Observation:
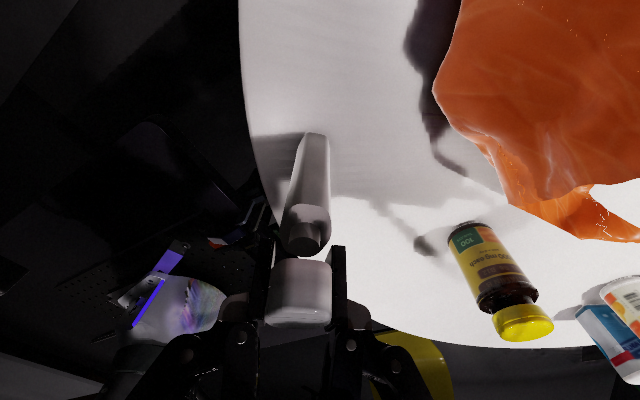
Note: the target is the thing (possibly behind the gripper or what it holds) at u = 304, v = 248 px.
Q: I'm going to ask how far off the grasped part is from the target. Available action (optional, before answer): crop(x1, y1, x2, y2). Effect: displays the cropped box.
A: crop(200, 200, 340, 340)
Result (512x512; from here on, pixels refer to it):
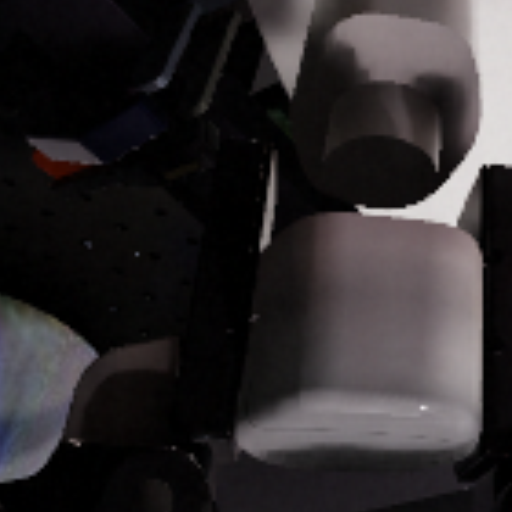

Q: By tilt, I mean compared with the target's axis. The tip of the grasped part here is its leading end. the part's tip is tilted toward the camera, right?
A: yes

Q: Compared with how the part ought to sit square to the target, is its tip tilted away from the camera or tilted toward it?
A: Toward it

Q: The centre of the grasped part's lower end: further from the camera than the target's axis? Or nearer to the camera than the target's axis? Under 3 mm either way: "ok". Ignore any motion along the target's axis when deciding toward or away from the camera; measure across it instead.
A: ok

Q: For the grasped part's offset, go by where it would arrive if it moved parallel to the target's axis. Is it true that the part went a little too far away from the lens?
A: No
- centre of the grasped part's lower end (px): (368, 276)
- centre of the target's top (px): (380, 175)
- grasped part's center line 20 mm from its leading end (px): (356, 436)
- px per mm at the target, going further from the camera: 4.2
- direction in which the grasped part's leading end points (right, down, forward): [0.03, -0.81, 0.58]
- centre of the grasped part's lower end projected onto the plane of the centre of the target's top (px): (377, 167)
